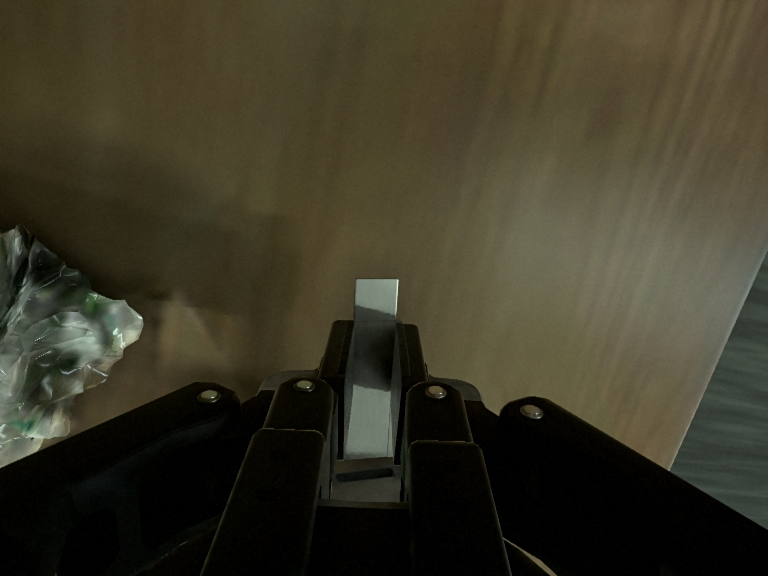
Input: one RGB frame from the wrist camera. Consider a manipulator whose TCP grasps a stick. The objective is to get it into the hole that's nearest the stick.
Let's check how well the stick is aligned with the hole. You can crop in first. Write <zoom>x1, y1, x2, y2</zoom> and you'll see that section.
<zoom>240, 270, 480, 510</zoom>
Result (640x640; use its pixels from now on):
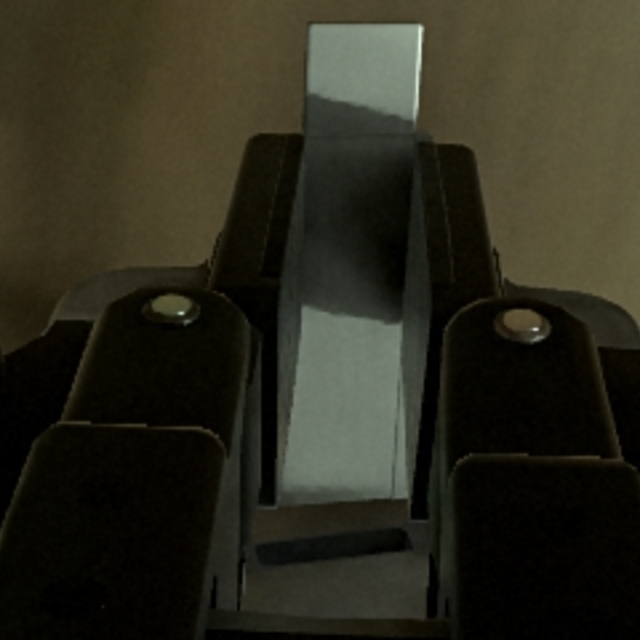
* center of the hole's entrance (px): (334, 547)
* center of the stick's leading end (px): (340, 498)
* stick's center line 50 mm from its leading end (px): (363, 74)
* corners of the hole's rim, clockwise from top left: (253, 544), (404, 526), (414, 549), (260, 568)
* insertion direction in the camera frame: [-0.05, 0.95, 0.32]
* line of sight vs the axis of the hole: 53 deg
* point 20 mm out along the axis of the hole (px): (341, 389)
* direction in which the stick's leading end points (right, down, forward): [-0.06, 0.96, 0.27]
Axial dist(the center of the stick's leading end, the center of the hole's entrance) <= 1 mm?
no
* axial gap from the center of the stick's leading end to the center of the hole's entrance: 3 mm
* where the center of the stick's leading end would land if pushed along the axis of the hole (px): (339, 522)
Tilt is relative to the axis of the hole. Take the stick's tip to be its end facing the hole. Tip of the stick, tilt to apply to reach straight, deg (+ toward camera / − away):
-3°
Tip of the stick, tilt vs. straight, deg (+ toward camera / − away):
3°
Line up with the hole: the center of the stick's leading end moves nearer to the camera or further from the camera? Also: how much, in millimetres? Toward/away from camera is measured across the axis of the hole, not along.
nearer, 5 mm
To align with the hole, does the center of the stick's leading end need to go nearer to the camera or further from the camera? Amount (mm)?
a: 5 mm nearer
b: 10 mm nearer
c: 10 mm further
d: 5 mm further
a
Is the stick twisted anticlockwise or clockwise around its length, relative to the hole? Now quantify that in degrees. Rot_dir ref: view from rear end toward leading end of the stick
clockwise, 2 deg
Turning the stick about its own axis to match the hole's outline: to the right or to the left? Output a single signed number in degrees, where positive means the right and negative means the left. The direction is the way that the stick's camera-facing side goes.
2
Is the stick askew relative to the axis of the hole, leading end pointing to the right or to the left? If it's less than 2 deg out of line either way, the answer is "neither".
neither
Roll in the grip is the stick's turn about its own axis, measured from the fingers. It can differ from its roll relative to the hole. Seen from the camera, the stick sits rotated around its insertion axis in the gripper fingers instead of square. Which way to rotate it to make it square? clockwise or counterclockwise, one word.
clockwise
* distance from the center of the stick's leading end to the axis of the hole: 5 mm
